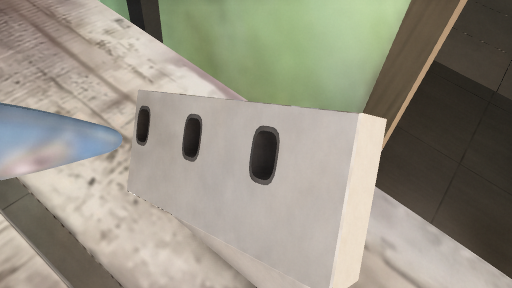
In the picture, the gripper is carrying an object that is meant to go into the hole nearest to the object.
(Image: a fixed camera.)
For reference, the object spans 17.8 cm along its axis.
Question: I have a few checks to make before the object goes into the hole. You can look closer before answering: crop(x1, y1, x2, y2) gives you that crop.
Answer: crop(0, 10, 260, 270)
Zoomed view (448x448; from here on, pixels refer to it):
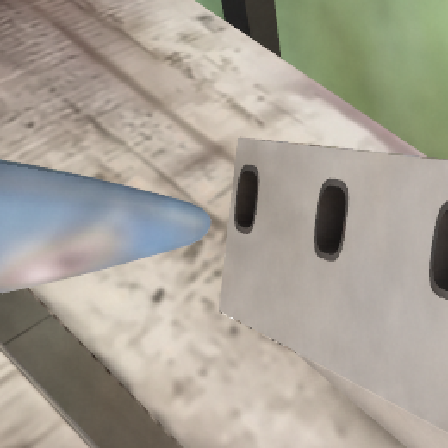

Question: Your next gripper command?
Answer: Tilt the object's rear end 3° up in the image, pivoting on its leading end. Shift the object 1.6 mm up in the image. Then guide it straight in.

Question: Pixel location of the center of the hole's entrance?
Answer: (330,219)

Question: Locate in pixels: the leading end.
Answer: (209,222)

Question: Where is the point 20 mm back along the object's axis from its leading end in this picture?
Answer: (74,225)

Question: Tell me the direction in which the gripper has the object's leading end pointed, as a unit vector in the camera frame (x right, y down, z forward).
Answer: [0.67, -0.03, 0.75]

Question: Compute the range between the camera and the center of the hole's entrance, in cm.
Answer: 11.6 cm

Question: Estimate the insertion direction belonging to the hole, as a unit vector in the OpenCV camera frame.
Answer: [0.65, 0.03, 0.76]

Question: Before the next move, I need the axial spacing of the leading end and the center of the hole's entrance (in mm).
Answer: 25.4 mm

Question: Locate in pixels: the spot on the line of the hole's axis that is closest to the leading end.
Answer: (210,213)

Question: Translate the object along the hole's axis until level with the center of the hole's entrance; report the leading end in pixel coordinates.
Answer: (329,227)
